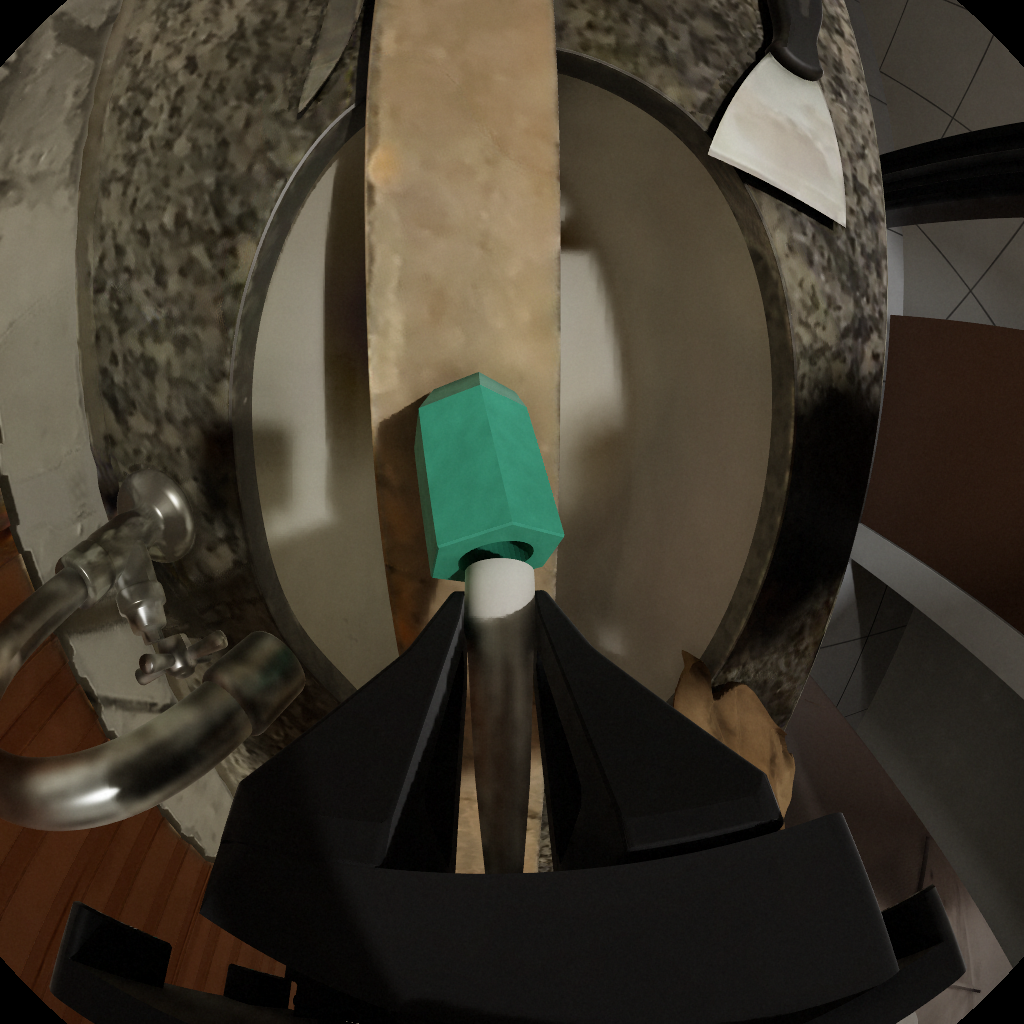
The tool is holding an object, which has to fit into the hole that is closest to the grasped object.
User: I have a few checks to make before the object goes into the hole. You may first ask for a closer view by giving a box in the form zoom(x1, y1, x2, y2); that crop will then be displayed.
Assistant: zoom(250, 480, 680, 910)
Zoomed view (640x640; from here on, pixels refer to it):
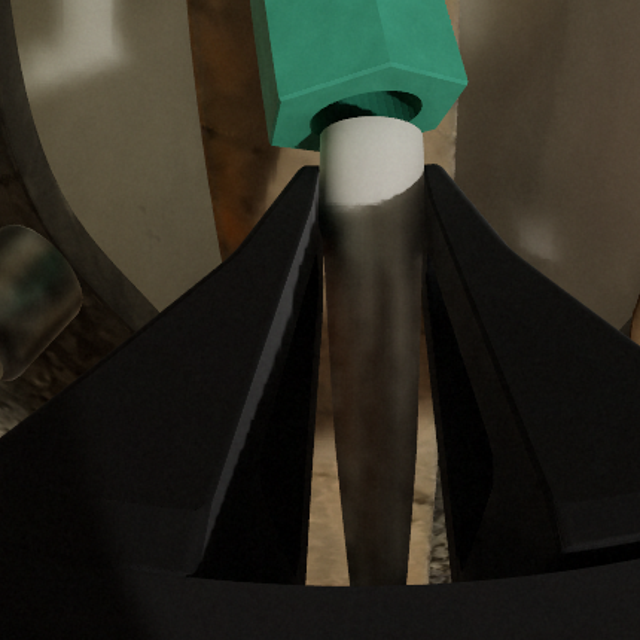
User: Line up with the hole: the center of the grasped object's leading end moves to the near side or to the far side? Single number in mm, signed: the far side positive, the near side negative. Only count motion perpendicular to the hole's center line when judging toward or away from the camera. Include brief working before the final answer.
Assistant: Leading end at [371, 138], hole at [366, 116]
Gap along the axis ≈ 3.1 mm
Pushed straight in, it lands at [367, 121]
Its miss has a component of 5.1 px to the far side
Scale that way ≈ 2.29 px/mm
Offset = 5.1 / 2.29 = 2.2 mm
Final answer: -2.2
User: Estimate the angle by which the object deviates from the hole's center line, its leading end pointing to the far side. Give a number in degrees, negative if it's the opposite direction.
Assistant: 4
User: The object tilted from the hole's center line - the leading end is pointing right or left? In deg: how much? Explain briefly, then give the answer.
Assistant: Leading end at [371, 138]
50 mm back along its center line: [376, 453]
If it were straight, that would be at [439, 445]
The difference has a component of 62.9 px left
At about 6.95 px/mm, that's 62.9 / 6.95 = 9.1 mm
Its back end leans asin(9.1 / 50) = 10° that way, so its leading end points right
Final answer: Right, 10°
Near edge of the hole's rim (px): [361, 93]
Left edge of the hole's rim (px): [310, 128]
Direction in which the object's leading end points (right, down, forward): [-0.02, -0.85, 0.53]
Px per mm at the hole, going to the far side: 2.3
